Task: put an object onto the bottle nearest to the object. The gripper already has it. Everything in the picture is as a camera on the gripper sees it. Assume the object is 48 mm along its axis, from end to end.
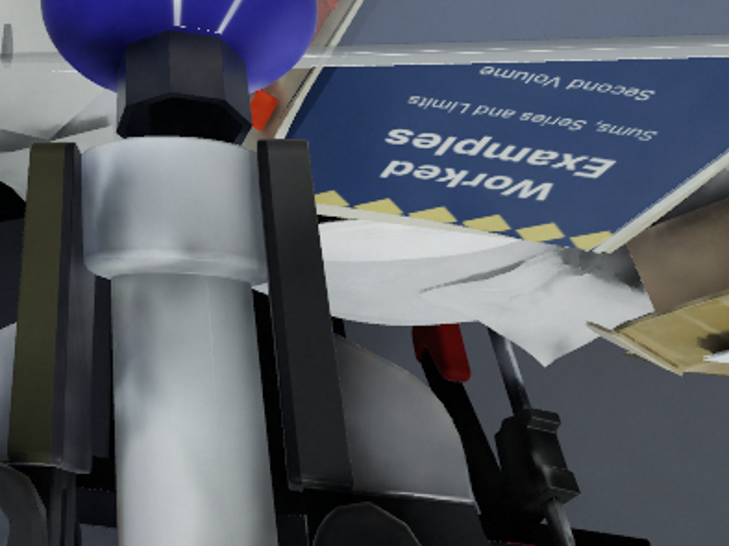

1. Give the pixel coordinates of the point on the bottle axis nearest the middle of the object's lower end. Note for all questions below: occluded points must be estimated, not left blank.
[184, 186]
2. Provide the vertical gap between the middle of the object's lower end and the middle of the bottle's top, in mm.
9.7 mm
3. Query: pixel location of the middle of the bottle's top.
[182, 129]
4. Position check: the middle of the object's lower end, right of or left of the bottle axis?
Left
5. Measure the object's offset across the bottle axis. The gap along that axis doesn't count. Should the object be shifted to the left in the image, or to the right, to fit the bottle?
It should be shifted to the right.
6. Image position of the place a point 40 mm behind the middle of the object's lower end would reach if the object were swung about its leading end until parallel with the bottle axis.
[180, 498]
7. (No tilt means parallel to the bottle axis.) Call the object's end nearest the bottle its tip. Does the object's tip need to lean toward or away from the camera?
It needs to lean away from the camera.
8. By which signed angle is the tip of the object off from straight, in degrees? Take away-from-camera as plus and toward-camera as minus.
-13.4°
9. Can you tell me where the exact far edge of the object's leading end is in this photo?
[173, 182]
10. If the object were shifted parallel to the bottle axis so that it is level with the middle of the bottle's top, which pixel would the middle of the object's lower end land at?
[170, 103]
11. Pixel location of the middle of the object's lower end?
[172, 161]
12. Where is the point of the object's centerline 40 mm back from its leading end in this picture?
[183, 504]
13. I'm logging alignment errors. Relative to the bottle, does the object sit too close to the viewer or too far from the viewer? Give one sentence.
It sits too close to the viewer.
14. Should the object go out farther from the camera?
Yes
